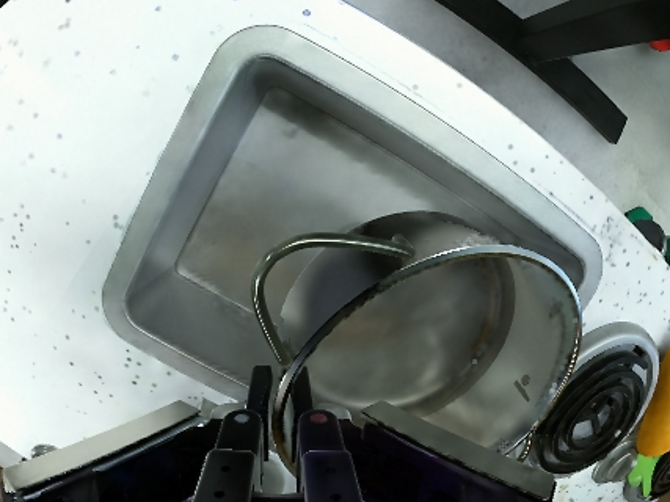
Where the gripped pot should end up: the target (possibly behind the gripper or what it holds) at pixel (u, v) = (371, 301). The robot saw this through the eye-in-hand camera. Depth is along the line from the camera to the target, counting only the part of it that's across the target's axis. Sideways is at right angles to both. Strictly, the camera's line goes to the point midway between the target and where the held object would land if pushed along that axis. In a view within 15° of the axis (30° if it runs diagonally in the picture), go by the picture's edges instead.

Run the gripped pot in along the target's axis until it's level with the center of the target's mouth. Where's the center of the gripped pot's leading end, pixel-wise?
(391, 308)
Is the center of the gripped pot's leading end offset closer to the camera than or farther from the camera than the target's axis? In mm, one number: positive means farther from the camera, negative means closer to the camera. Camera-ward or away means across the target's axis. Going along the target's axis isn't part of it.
8.8
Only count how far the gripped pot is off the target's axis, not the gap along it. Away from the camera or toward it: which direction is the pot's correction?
Toward the camera.
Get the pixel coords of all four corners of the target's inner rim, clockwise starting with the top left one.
(250, 45), (591, 269), (437, 464), (116, 315)
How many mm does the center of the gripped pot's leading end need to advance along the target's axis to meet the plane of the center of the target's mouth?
13.7 mm
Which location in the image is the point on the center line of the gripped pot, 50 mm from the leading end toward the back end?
(435, 387)
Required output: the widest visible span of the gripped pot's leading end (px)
210 px
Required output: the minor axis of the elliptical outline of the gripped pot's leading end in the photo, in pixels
164 px
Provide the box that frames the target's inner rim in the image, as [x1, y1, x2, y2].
[116, 45, 591, 464]
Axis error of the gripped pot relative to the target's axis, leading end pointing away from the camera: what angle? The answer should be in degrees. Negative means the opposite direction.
-9
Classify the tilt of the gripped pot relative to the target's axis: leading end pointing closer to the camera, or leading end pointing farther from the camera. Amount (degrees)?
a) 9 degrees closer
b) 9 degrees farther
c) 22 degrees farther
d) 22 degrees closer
a
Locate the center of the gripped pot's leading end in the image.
(396, 320)
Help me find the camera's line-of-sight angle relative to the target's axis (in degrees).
26 degrees
